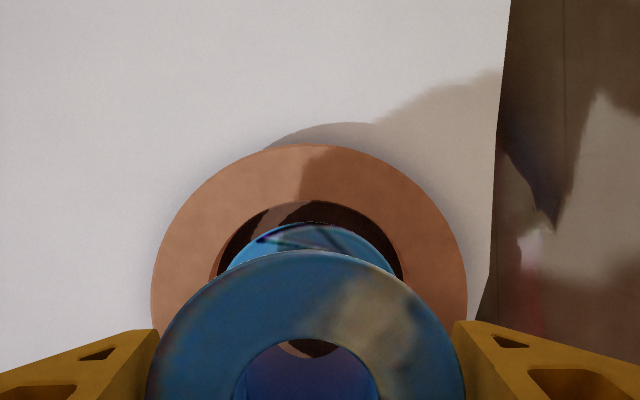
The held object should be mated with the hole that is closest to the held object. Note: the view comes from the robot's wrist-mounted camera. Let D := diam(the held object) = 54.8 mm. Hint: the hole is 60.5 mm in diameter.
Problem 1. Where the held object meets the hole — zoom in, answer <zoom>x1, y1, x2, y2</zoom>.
<zoom>40, 10, 430, 400</zoom>
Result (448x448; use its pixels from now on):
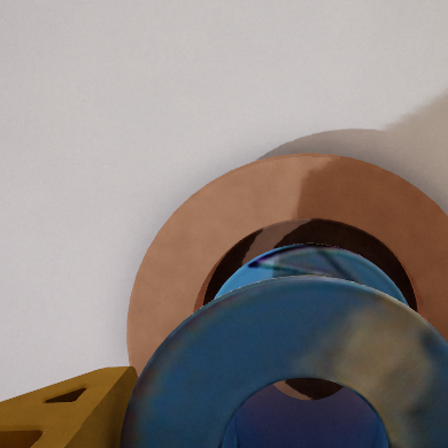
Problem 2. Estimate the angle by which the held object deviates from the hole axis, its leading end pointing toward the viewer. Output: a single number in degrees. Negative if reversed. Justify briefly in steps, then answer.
If it were straight, the held object would be seen about 17° from end-on
It's seen about 16° from end-on
Its tail end leans 17 - 16 = 1° toward the viewer, so its leading end points away from the viewer
So: -1
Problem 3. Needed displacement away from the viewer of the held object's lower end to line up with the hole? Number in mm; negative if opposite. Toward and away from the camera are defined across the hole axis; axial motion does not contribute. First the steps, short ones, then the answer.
Leading end at (309, 351), hole at (310, 336)
Gap along the axis ≈ 1.9 mm
Pushed straight in, it lands at (309, 349)
Its miss has a component of 12.6 px away from the viewer
Scale that way ≈ 3.86 px/mm
Offset = 12.6 / 3.86 = 3.3 mm
So: -3.3
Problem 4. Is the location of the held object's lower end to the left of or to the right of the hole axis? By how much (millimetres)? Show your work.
Leading end at (309, 351), hole at (310, 336)
Gap along the axis ≈ 1.9 mm
Pushed straight in, it lands at (309, 349)
Its miss has a component of 0.1 px to the left
Scale that way ≈ 3.93 px/mm
Offset = 0.1 / 3.93 = 0.0 mm
So: 0.0 mm
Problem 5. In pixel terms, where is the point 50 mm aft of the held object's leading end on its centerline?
(306, 439)
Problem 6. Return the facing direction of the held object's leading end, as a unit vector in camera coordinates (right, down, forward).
[-0.01, -0.03, 1.00]
